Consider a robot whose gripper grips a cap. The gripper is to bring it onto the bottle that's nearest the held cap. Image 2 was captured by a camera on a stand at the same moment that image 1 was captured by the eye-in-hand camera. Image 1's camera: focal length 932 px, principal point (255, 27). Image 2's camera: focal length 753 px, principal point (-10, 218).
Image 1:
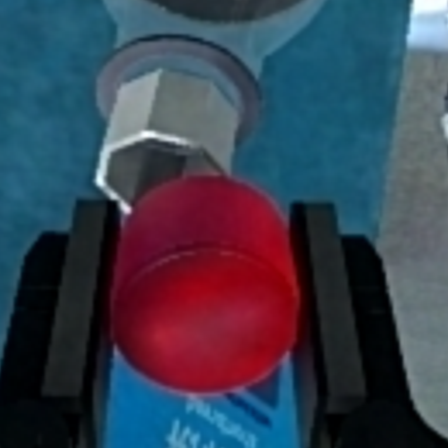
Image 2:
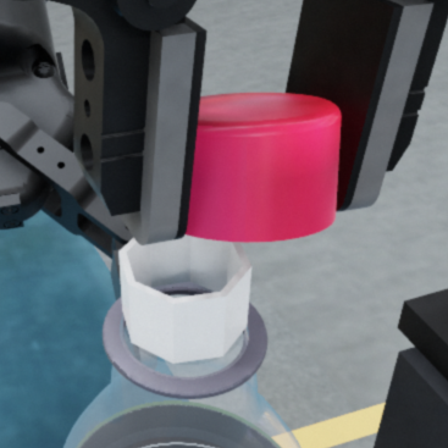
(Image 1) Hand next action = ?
Swing the cap's rear end 5° to the left and 19° away from the viewer, pivoting on its leading end. Move the cap 10 mm to the left and 3 mm toward the viewer. Then slide it straight on.
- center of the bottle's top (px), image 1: (161, 179)
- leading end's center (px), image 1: (203, 251)
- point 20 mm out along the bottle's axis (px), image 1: (141, 272)
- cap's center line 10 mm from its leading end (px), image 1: (204, 287)
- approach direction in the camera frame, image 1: [0.09, -0.63, 0.77]
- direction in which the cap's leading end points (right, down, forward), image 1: [-0.07, -0.36, 0.93]
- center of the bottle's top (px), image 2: (183, 258)
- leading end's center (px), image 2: (242, 212)
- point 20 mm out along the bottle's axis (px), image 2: (184, 171)
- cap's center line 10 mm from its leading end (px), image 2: (243, 157)
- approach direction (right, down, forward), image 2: [0.15, 0.78, 0.60]
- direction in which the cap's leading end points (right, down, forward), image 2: [0.09, 0.95, 0.31]
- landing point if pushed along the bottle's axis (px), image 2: (239, 260)
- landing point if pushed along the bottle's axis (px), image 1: (211, 200)
